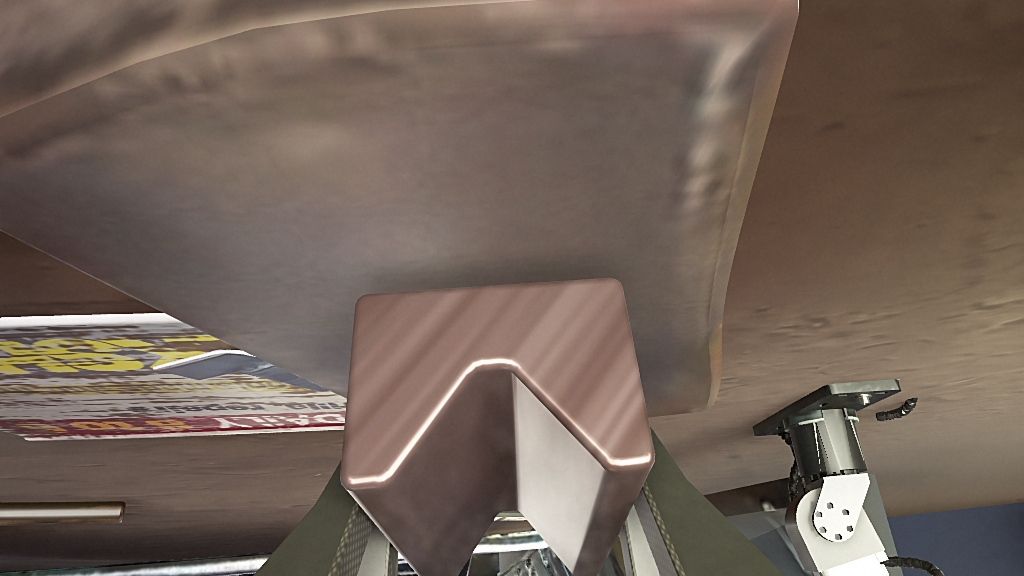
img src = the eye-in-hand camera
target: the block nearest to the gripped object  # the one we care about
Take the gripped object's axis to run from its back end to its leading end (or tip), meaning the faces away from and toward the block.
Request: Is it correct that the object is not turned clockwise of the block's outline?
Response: No
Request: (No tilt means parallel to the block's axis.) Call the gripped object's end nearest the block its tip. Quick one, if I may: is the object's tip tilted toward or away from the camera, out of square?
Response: Away
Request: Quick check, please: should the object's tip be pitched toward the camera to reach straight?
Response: Yes
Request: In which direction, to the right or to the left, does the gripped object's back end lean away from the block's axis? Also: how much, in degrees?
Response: 0 deg
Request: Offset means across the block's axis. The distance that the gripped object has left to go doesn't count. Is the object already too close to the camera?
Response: Yes
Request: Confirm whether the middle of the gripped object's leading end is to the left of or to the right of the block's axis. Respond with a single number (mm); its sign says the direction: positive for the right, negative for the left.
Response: -1.6
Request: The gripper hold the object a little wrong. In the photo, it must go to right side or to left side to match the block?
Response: Right side
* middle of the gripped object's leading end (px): (499, 391)
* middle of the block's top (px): (503, 353)
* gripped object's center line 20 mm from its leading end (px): (503, 466)
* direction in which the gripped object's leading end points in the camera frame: [-0.06, -0.83, 0.56]
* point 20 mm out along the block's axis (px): (507, 424)
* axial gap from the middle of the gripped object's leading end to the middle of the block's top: 13.0 mm
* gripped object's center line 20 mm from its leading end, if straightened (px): (503, 470)
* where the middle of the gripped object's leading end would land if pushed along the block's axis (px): (496, 343)
